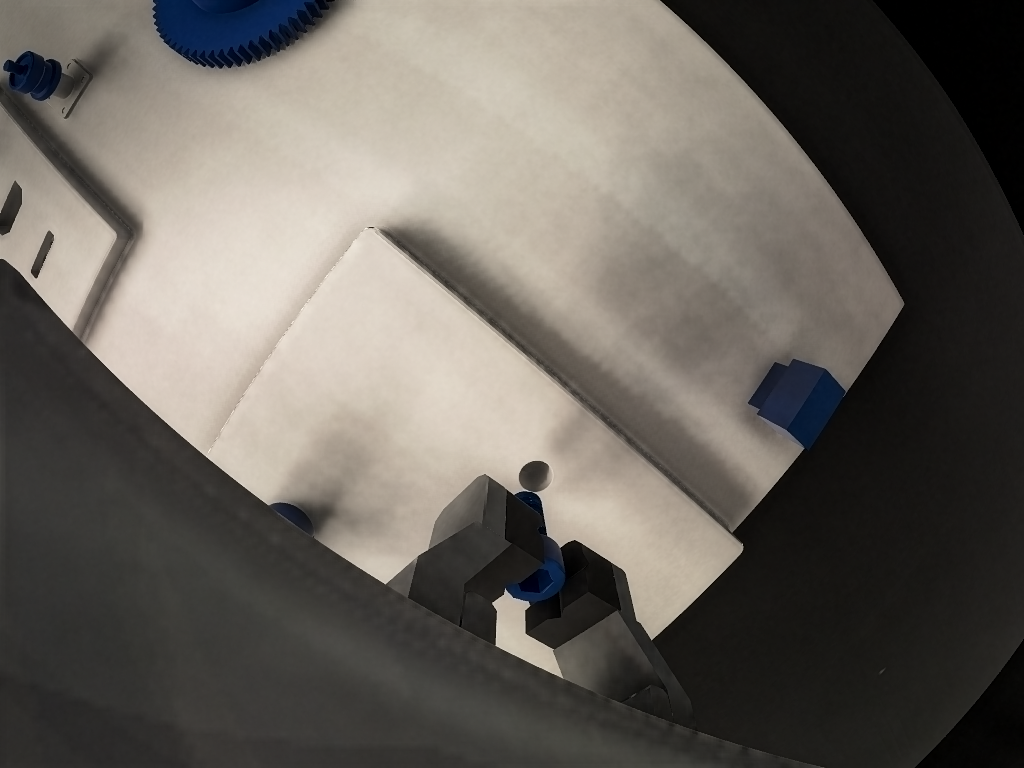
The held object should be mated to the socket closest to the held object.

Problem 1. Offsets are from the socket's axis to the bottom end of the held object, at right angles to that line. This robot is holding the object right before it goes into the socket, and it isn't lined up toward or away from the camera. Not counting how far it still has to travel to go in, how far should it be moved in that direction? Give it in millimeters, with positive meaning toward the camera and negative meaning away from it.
+0.6 mm

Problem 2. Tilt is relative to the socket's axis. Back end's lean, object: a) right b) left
b

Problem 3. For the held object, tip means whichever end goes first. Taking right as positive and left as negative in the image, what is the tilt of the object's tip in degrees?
5°

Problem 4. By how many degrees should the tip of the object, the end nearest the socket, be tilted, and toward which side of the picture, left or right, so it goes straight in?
5° to the left

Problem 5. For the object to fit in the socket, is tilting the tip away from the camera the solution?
Yes

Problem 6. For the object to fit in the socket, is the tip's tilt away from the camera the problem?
No

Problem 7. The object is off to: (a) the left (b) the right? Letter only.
a

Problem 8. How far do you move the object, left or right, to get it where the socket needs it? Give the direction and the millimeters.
4.8 mm right

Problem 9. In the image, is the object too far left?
Yes
